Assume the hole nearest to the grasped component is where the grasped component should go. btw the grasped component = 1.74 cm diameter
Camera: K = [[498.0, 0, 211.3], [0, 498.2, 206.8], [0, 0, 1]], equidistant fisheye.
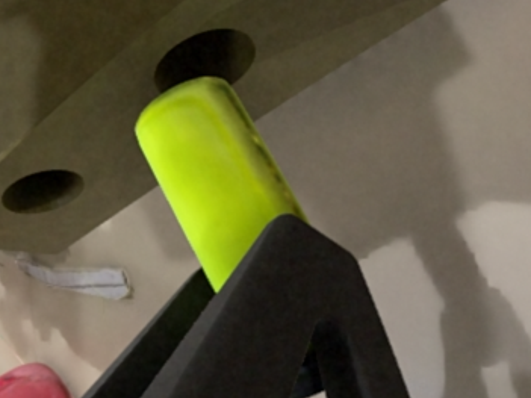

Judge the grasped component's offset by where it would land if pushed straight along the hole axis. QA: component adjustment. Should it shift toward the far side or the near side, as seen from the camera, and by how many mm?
Far side, 2.0 mm

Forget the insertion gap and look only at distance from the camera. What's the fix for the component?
Move it away from the camera.

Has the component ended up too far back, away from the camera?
No

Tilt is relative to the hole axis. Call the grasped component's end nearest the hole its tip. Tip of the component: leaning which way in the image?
Left

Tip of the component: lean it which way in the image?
Right

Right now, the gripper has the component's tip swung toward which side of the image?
Left

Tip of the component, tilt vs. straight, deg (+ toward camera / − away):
9.6°

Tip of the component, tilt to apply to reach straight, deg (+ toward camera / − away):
-9.6°

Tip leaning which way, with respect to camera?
Toward the camera.

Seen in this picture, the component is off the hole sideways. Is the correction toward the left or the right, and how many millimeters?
Toward the right, 6.5 mm
